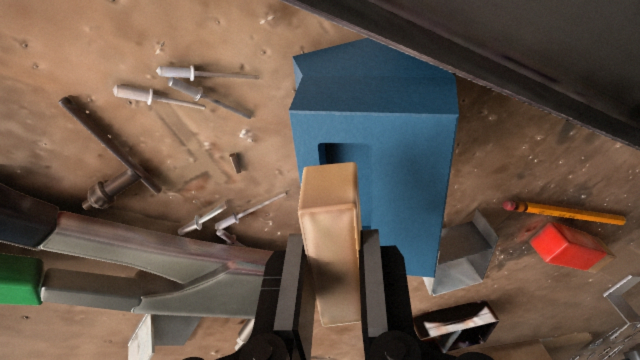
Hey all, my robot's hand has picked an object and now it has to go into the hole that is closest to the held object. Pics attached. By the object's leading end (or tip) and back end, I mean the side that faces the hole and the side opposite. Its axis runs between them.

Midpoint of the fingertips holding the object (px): [336, 265]
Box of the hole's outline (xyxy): [317, 141, 371, 247]
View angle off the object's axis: 45.0°
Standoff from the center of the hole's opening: 33.8 mm
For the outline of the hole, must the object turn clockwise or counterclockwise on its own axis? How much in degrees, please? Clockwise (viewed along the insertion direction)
Clockwise, 2.1°
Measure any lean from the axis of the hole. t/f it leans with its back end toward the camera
true
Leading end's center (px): [338, 229]
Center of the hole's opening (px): [346, 199]
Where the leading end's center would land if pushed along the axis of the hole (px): [350, 167]
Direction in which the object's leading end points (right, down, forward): [0.05, -0.62, 0.78]
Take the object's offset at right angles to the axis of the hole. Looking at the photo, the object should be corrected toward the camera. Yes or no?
No
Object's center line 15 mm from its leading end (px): [337, 262]
